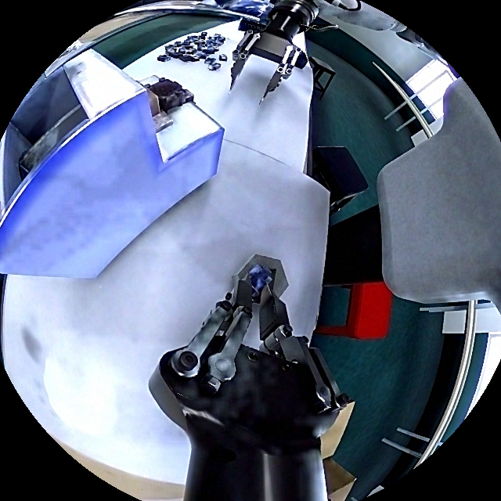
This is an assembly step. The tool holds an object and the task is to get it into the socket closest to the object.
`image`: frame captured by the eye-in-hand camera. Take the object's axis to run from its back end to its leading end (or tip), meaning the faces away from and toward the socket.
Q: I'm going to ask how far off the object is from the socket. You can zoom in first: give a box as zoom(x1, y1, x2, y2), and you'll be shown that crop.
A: zoom(200, 230, 300, 330)
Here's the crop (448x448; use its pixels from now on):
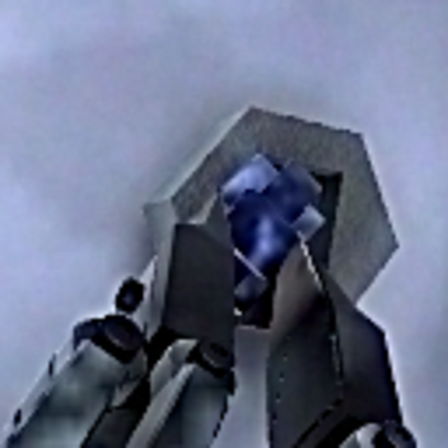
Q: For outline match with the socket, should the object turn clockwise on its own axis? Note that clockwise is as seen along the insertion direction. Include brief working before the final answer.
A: Across its leading end, its midline runs from (205, 203) to (268, 266)
Matched to the socket, that would run from (193, 226) to (279, 244)
So it's rolled about 33° clockwise
=> no
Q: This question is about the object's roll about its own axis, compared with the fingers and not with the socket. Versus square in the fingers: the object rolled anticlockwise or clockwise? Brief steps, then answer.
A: Across its leading end, its midline runs from (205, 203) to (268, 266)
Square in the fingers, that would run from (197, 214) to (275, 255)
So it's rolled about 17° clockwise
=> clockwise
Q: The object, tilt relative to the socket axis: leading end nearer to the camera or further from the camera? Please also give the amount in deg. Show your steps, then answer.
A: If it were straight, the object would be seen about 19° from end-on
It's seen about 19° from end-on
Its back end leans 19 - 19 = 0°
=> 0°
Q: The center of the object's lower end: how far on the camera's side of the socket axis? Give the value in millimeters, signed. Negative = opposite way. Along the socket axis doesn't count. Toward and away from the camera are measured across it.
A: 12.4
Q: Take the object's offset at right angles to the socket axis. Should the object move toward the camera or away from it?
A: away
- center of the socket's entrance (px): (291, 224)
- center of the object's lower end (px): (237, 235)
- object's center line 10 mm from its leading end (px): (254, 233)
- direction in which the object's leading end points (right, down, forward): [-0.32, 0.20, 0.93]
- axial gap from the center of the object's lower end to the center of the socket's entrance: 0.4 mm
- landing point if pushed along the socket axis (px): (236, 235)
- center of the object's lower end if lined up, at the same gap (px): (292, 224)
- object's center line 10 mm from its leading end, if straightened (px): (253, 233)
